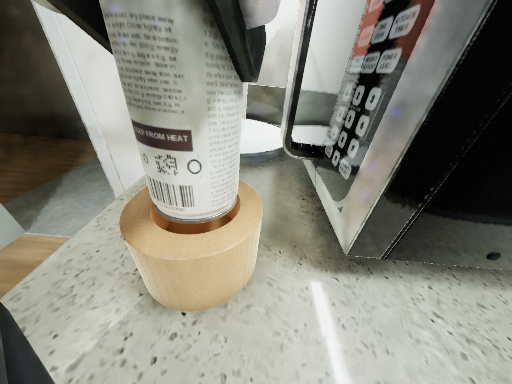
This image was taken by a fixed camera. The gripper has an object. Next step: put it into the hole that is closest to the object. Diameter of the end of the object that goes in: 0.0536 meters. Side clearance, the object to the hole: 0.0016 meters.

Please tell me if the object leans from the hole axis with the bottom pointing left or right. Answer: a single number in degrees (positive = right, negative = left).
-1
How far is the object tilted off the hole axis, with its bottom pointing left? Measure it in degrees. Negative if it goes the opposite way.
1
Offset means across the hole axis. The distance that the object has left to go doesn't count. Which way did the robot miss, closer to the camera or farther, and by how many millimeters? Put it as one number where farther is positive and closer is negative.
+3.2 mm
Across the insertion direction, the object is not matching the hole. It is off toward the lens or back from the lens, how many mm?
Back from the lens, 3.2 mm.
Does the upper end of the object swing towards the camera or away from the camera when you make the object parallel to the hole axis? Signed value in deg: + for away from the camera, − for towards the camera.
-1
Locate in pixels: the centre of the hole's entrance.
(198, 202)
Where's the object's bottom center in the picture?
(198, 197)
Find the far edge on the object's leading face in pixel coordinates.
(195, 179)
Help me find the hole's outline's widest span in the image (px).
91
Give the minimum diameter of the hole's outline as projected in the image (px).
52
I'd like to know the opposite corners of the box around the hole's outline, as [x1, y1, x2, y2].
[150, 180, 240, 234]
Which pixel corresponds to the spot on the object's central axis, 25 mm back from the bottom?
(194, 163)
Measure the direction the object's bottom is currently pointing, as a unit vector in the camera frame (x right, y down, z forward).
[-0.10, 0.84, 0.54]
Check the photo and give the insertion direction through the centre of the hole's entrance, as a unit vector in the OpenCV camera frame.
[-0.09, 0.83, 0.55]
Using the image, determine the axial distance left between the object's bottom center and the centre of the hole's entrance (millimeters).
1.6
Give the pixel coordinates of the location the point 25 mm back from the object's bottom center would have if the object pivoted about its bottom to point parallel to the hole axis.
(194, 164)
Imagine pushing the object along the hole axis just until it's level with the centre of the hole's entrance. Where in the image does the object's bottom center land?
(198, 199)
